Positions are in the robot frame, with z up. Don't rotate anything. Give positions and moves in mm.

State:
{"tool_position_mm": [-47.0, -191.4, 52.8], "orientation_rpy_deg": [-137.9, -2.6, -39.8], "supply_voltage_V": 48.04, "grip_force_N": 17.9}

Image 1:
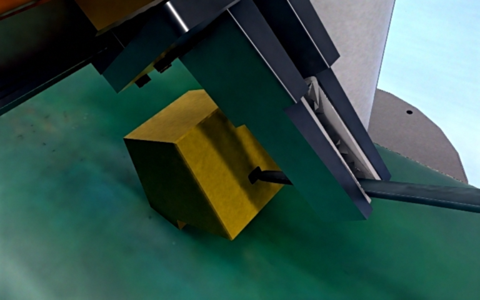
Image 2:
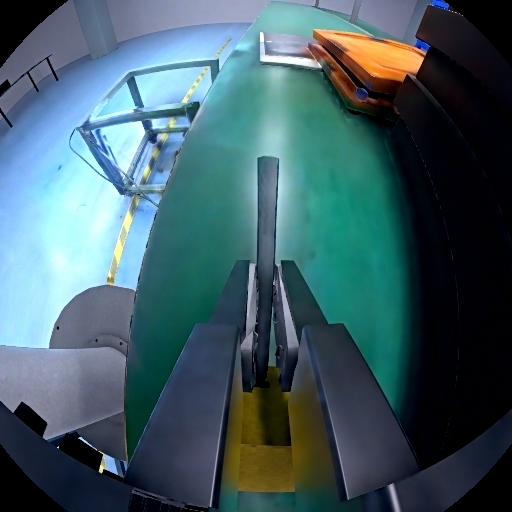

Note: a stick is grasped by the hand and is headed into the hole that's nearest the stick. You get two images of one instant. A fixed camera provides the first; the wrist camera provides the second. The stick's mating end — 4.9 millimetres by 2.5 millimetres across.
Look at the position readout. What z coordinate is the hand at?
52.8 mm
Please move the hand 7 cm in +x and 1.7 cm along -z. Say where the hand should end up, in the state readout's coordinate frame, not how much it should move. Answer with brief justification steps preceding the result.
Now at [-47.0, -191.4, 52.8]
Move by [70.0, 0.0, -17.0]
x: -47.0 + 70.0 = 23.0
y: -191.4 + 0.0 = -191.4
z: 52.8 - 17.0 = 35.8
Answer: [23.0, -191.4, 35.8]
